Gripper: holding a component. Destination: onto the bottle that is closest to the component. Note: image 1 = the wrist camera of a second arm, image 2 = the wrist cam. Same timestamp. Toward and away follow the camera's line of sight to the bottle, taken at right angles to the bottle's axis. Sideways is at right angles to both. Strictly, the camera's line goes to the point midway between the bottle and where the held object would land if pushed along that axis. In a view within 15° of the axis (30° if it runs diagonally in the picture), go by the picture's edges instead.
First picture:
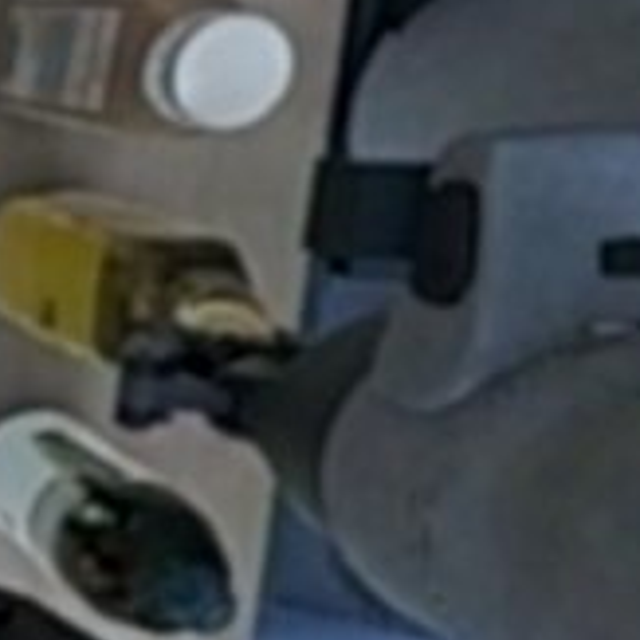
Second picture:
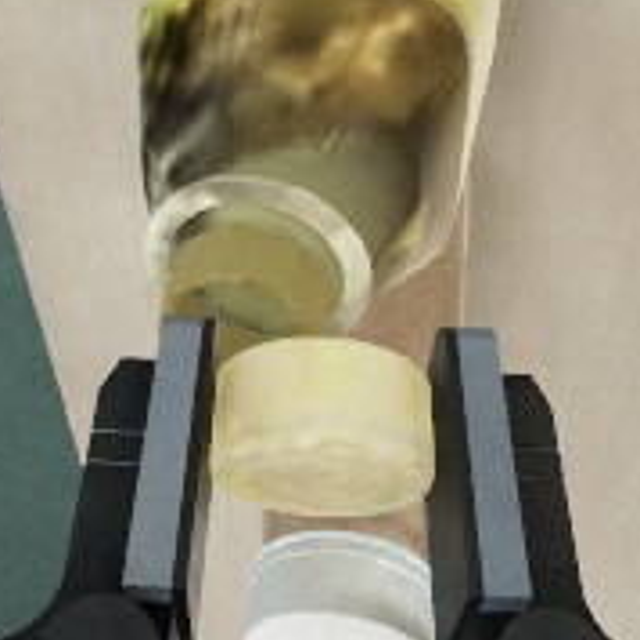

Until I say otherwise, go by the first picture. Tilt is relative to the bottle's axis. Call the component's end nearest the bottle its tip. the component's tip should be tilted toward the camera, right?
yes

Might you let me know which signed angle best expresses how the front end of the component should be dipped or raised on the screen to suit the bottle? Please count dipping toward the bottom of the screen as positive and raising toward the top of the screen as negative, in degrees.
-9°

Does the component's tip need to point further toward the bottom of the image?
No

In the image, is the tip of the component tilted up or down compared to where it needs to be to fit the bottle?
down

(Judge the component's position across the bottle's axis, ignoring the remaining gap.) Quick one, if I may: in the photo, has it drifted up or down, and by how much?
Down, 6 mm

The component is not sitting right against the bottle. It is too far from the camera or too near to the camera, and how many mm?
Too near to the camera, by 12 mm.

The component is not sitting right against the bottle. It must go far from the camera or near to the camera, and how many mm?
Far from the camera, by 12 mm.
